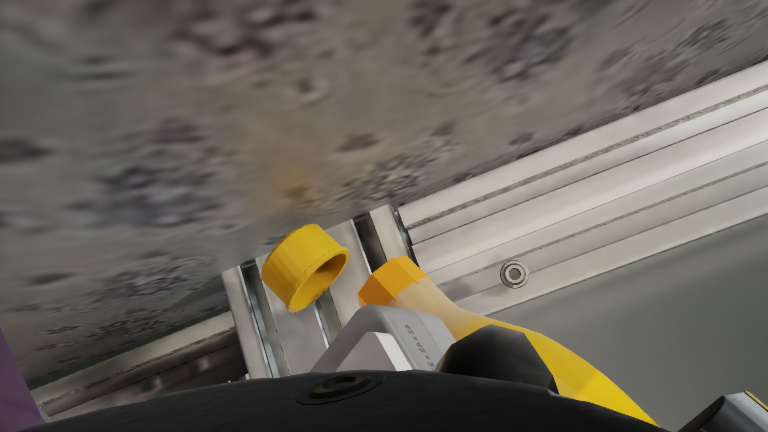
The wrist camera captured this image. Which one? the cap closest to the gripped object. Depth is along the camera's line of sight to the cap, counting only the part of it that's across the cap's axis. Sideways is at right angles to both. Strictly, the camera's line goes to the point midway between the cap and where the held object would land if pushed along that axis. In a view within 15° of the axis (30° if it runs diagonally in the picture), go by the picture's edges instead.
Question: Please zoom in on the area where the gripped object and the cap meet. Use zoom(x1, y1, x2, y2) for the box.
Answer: zoom(240, 170, 420, 350)
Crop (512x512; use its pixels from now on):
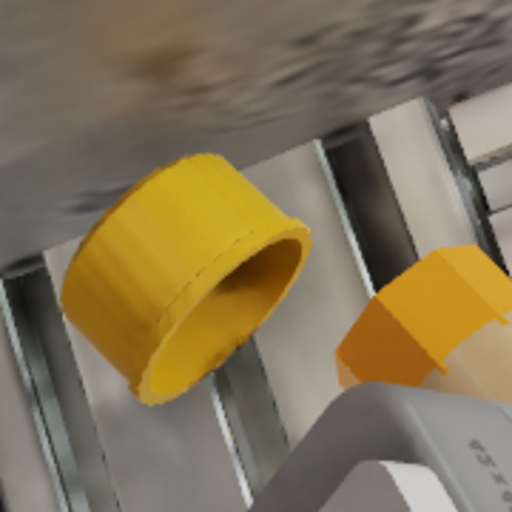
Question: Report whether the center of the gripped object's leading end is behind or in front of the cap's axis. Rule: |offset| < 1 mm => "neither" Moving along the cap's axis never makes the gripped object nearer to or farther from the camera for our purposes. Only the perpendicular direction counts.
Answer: Behind
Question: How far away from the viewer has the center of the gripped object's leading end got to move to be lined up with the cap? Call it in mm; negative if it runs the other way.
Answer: -6
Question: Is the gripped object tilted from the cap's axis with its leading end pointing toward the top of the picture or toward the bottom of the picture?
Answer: Up
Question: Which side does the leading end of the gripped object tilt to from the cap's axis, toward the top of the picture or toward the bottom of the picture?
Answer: Up
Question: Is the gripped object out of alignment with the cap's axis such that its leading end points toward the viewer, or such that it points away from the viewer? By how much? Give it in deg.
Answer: Away, 9 degrees
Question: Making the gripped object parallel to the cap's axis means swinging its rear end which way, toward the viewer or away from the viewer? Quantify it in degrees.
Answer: Away, 9 degrees
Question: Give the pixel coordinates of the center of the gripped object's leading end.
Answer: [406, 313]
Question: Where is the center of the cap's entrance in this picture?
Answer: [228, 316]
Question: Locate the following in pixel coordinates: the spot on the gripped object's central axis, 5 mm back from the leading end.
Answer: [429, 338]
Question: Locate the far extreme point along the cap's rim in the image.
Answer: [250, 332]
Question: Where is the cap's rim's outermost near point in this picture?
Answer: [201, 298]
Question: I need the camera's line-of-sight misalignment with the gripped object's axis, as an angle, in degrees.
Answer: 70 degrees
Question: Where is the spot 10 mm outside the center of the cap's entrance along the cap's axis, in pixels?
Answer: [279, 366]
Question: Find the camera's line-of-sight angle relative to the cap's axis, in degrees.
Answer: 74 degrees
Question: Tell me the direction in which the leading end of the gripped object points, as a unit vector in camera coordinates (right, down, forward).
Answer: [-0.64, -0.64, 0.43]
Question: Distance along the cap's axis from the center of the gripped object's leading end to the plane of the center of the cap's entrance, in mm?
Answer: 17 mm
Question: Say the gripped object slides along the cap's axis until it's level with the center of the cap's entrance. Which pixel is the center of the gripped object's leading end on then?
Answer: [321, 234]
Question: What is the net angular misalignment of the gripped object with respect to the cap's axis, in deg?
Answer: 10 degrees
